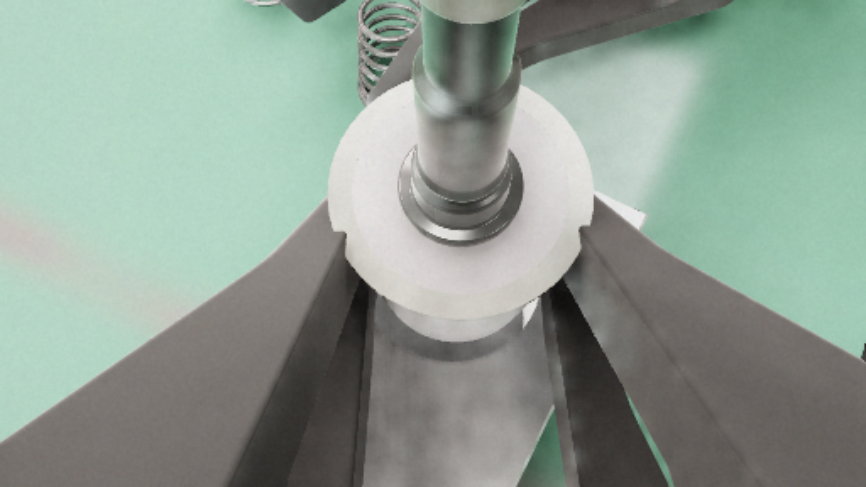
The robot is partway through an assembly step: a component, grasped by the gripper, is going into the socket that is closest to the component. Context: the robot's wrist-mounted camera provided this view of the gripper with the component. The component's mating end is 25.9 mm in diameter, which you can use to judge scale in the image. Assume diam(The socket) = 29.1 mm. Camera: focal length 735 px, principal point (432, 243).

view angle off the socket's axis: 17.8 degrees
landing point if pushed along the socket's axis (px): (455, 271)

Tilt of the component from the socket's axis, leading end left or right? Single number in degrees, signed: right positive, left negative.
+0.2
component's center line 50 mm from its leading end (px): (464, 117)
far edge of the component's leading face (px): (460, 193)
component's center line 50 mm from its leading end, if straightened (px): (467, 97)
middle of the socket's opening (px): (451, 272)
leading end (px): (455, 265)

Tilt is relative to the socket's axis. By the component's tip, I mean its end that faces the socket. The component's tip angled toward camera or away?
away

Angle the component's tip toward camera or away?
toward
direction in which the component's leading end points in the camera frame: [0.01, 0.30, 0.95]
